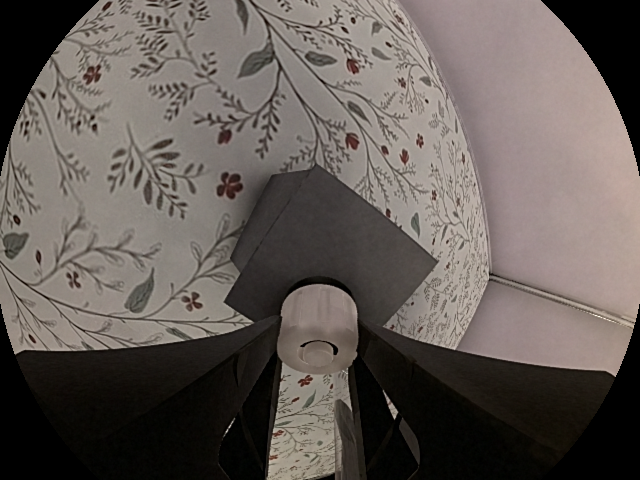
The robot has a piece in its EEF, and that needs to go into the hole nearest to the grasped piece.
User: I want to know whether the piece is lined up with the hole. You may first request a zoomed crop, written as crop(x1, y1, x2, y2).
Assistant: crop(250, 230, 390, 370)
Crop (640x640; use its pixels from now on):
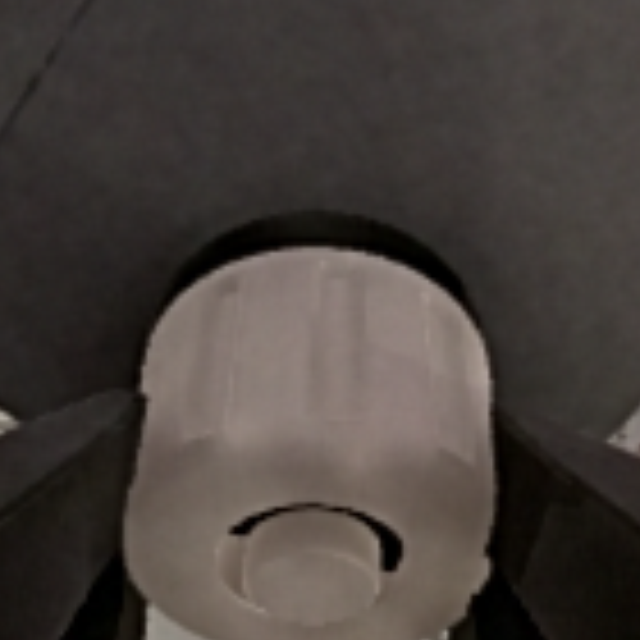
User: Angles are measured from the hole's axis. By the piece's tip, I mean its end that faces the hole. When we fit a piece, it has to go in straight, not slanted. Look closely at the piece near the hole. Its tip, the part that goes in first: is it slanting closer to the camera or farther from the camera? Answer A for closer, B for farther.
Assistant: A
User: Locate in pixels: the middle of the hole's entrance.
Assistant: (314, 364)
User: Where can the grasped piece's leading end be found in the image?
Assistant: (316, 386)
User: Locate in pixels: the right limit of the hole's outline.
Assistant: (483, 358)
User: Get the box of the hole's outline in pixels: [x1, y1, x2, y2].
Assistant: [145, 211, 483, 494]
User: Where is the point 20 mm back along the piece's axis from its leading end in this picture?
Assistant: (312, 578)
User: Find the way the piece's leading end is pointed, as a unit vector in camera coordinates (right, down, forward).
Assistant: [0.01, -0.40, 0.92]
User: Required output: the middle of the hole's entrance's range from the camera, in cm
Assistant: 8.8 cm
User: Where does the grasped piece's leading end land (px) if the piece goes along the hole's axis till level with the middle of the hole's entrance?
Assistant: (315, 366)
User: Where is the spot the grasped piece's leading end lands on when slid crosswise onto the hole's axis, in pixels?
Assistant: (315, 385)
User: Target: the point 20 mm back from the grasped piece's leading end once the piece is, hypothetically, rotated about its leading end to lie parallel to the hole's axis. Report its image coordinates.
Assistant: (319, 547)
